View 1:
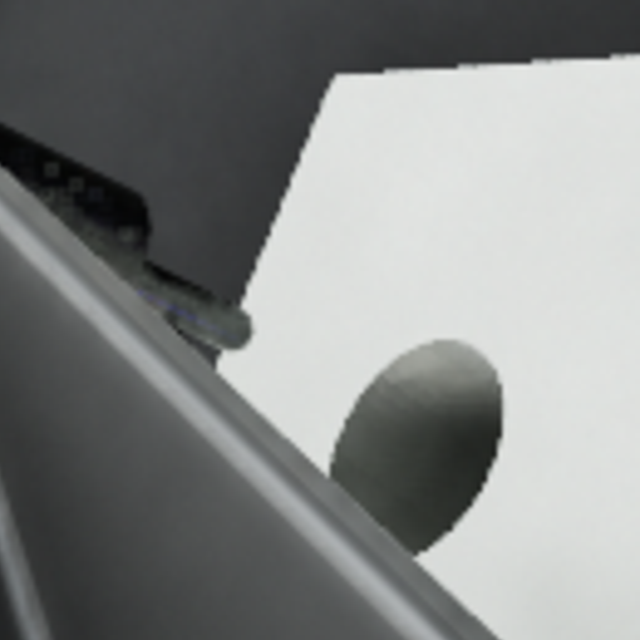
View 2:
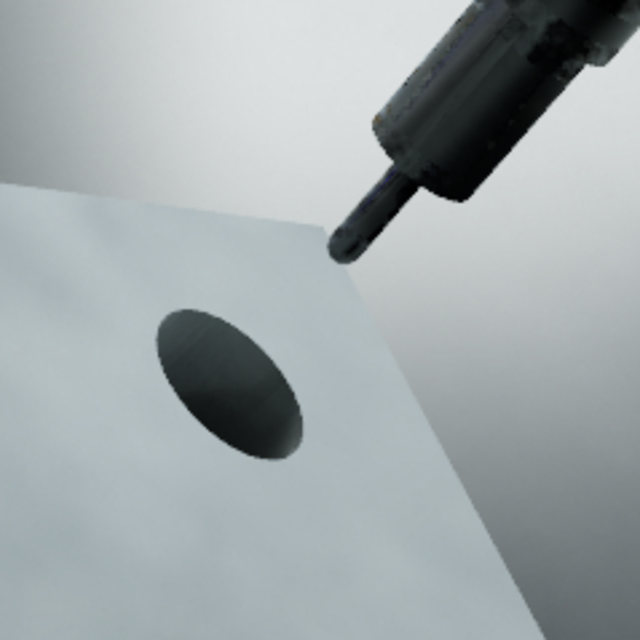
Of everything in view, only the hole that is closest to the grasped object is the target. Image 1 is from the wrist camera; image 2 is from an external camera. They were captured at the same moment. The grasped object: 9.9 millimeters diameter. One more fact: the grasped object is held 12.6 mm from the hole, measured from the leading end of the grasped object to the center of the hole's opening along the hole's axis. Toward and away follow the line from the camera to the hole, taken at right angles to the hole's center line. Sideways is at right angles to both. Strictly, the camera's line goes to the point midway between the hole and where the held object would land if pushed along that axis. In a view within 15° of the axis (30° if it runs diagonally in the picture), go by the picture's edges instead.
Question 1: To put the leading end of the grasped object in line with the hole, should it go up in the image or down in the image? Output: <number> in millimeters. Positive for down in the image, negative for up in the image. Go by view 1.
-0.2

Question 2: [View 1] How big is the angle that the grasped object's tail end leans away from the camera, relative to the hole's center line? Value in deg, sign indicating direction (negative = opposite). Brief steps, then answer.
Leading end at [249, 337]
10 mm back along its center line: [89, 257]
If it were straight, that would be at [101, 234]
The difference has a component of 0.6 px towards the camera
At about 9.95 px/mm, that's 0.6 / 9.95 = 0.1 mm
Its tail end leans asin(0.1 / 10) = 1° that way, so its leading end points away from the camera
Answer: -1

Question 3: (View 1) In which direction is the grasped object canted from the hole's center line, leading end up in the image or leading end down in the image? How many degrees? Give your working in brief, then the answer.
Leading end at [249, 337]
10 mm back along its center line: [89, 257]
If it were straight, that would be at [101, 234]
The difference has a component of 26.7 px down in the image
At about 20.37 px/mm, that's 26.7 / 20.37 = 1.3 mm
Its tail end leans asin(1.3 / 10) = 7° that way, so its leading end points up in the image
Answer: Up, 7°

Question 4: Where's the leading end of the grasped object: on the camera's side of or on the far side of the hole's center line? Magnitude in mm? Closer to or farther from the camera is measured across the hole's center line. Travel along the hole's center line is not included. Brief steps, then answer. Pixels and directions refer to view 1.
View 1: leading end at [249, 337], hole at [413, 448]
View 2: leading end at [334, 259], hole at [230, 384]
Let g be the gap along the axis, d the offset away from view 1's camera, and s the offset downward in view 1
s ≈ 0.2 mm
In view 1 it looks 9.2 mm out along the axis: 0.8 g + 0.6 d = 9.2
In view 2 it looks -1.3 mm across the axis (down is positive): 0.73 d - 0.68 s = -1.3
Solving: g = 12.7 mm, d = -1.6 mm
Answer: Camera's side, 1.6 mm
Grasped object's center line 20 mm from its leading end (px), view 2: [526, 35]
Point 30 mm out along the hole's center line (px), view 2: [531, 100]
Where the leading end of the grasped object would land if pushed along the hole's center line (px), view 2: [212, 375]
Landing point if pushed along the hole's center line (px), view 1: [427, 462]
